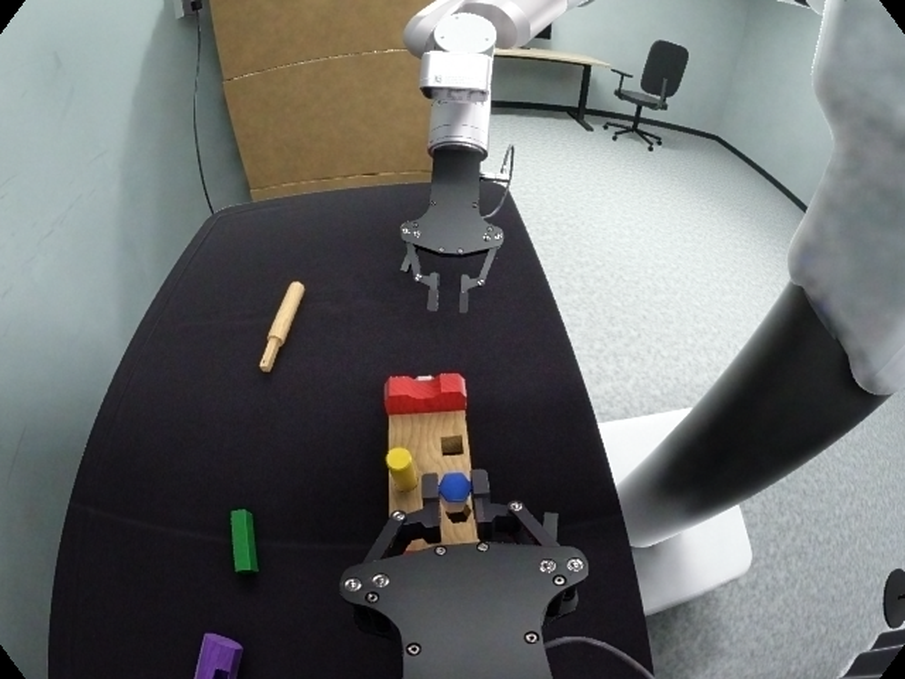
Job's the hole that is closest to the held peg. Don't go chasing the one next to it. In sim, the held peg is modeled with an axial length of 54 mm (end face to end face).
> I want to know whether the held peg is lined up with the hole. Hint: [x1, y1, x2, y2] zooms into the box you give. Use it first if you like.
[350, 420, 500, 570]
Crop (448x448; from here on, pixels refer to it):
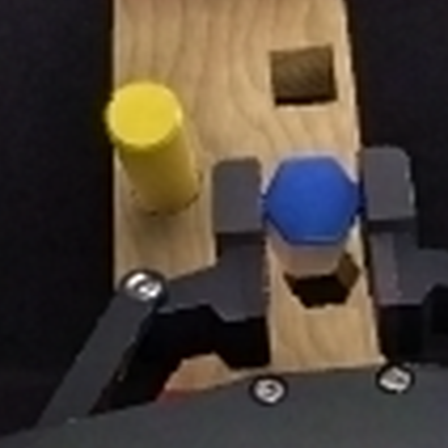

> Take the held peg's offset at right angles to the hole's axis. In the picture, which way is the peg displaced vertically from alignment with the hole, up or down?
Up

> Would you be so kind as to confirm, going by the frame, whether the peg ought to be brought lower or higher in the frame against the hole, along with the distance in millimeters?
Lower, 1.9 mm

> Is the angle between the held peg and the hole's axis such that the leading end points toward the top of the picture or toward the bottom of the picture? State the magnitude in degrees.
Up, 9°

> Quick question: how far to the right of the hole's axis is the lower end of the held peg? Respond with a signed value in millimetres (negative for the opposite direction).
-3.0

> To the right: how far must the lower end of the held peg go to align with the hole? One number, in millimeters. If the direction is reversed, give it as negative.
+3.0
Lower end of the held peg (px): (308, 241)
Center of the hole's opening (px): (322, 274)
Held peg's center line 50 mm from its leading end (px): (311, 203)
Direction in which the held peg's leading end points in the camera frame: [0.00, 0.53, 0.85]
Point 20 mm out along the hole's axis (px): (323, 250)
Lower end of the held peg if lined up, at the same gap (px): (323, 249)
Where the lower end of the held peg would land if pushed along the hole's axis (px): (308, 266)
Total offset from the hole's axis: 3.6 mm
